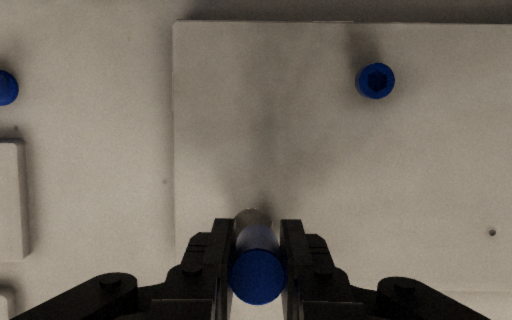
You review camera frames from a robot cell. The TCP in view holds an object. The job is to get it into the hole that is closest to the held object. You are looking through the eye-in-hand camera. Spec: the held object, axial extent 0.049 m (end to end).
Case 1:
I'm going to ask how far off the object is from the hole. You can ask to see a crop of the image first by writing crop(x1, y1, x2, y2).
crop(180, 160, 340, 320)
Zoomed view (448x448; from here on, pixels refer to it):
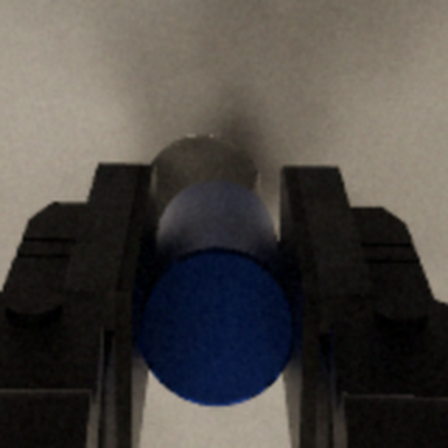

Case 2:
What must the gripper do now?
Swing the object's back end 8° away from the camera, pivoting on its leading end. Move the object 2 mm left and 4 mm towards the camera. Then push it straight in.
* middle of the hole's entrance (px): (202, 192)
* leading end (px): (216, 237)
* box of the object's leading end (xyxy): [158, 179, 275, 295]
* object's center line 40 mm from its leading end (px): (216, 306)
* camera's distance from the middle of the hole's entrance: 19.2 cm
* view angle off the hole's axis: 17°
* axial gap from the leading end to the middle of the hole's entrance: 8 mm
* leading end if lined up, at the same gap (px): (201, 209)
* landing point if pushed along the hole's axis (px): (216, 220)
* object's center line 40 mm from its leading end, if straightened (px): (214, 356)
